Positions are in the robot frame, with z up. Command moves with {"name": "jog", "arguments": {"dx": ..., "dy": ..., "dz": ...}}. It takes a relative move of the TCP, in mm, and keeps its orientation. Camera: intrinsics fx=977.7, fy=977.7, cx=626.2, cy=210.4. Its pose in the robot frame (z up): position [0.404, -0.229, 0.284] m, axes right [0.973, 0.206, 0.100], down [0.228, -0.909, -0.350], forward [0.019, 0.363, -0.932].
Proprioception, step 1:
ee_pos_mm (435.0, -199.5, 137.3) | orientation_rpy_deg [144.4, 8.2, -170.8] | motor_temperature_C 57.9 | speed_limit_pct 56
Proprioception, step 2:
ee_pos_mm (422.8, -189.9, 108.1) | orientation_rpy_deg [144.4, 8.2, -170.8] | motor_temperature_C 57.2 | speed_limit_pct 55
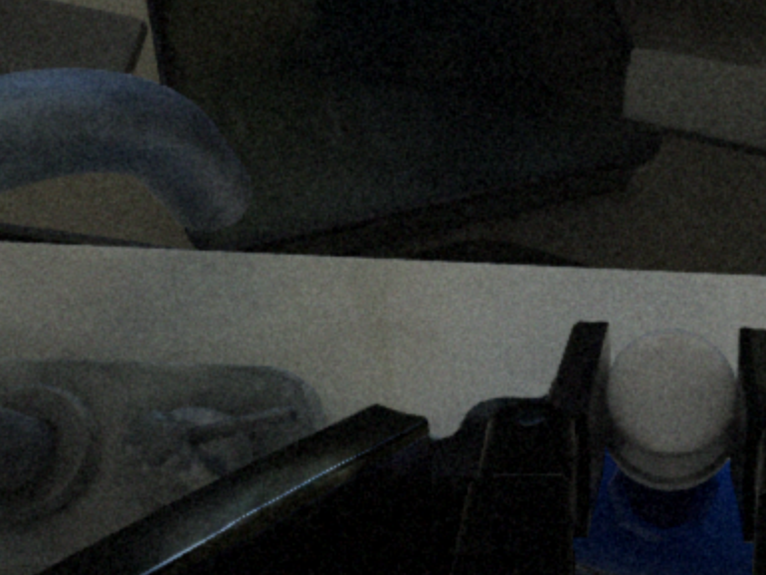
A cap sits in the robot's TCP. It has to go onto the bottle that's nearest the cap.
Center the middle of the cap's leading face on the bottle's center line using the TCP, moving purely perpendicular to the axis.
{"name": "jog", "arguments": {"dx": 3.0, "dy": -9.8, "dz": 0.0}}
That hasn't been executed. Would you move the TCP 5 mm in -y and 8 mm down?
{"name": "jog", "arguments": {"dx": 0.0, "dy": -5.0, "dz": -8.0}}
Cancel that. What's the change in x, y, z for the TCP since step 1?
(-12.2, 9.6, -29.2)
